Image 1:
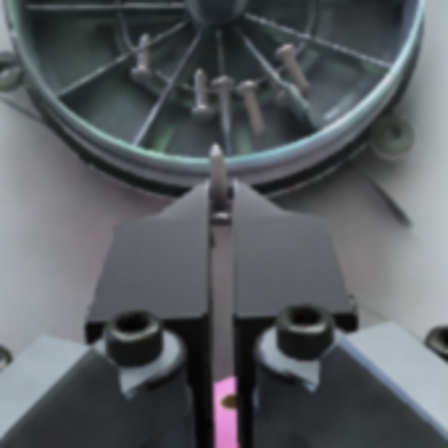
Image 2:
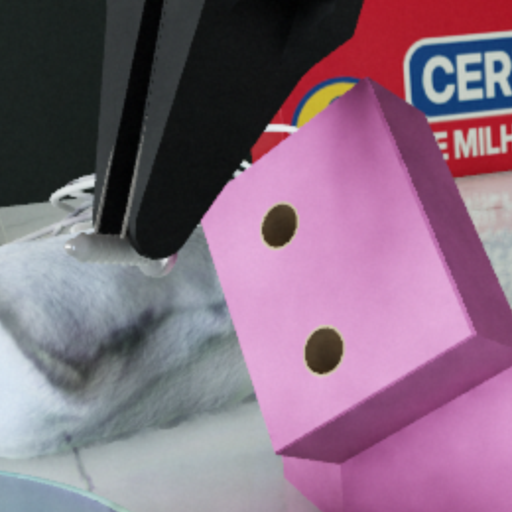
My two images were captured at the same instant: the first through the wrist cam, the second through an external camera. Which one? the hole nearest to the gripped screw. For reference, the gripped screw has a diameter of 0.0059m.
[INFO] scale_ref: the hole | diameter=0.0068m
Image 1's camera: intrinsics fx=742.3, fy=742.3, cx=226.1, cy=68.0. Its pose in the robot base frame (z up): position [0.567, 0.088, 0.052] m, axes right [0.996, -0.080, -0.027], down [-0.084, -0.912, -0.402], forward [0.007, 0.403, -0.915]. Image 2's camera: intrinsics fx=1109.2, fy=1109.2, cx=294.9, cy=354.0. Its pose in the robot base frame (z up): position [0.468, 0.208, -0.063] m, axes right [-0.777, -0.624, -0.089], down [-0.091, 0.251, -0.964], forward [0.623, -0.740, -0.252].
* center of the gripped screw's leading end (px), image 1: (222, 228)
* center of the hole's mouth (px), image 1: (238, 401)
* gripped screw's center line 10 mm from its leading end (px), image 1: (217, 173)
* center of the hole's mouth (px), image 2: (323, 350)
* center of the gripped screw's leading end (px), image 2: (165, 252)
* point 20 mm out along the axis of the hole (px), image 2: (233, 325)
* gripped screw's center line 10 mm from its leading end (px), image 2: (101, 248)
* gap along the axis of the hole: 34.5 mm
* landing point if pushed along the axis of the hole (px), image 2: (331, 308)
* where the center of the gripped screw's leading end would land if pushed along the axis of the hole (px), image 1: (238, 416)
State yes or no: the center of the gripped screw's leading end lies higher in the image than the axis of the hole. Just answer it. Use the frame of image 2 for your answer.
yes
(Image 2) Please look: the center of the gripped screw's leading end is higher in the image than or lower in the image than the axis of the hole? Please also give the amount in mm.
6.1 mm higher
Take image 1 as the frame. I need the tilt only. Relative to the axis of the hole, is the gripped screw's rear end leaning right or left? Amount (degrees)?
0.1° left
